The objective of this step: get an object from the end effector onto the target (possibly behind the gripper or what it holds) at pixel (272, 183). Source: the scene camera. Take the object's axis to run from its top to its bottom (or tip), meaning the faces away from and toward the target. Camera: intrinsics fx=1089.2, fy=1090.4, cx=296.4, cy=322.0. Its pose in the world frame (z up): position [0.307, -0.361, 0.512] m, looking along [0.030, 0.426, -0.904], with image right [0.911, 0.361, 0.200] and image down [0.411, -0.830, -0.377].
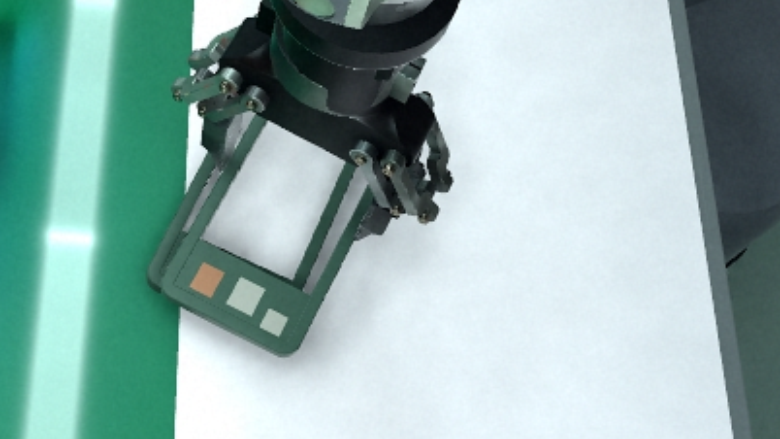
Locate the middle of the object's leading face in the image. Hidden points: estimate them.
(294, 195)

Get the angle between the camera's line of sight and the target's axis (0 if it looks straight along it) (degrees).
31

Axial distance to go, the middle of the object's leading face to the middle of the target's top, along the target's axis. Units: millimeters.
11.8 mm

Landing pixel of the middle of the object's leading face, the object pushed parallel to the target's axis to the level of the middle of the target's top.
(290, 206)

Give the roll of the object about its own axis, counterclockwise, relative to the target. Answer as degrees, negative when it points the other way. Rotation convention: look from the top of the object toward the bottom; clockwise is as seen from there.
-4

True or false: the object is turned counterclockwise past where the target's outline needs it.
False

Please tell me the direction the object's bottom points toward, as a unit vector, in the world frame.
[0.03, 0.12, -0.99]

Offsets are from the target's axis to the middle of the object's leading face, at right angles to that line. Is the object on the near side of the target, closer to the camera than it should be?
Yes

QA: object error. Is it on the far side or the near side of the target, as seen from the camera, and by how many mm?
Near side, 9.3 mm

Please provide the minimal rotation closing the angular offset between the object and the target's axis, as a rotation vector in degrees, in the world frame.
[-7, 2, 0]

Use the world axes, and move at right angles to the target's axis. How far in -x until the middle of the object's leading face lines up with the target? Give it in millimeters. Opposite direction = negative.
14.2

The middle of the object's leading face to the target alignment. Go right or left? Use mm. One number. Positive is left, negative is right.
13.6

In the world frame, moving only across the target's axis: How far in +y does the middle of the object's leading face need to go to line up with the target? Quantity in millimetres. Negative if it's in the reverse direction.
8.4

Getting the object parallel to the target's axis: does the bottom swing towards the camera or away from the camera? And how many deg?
7° towards

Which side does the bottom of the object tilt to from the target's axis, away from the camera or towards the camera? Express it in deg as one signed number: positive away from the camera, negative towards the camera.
7
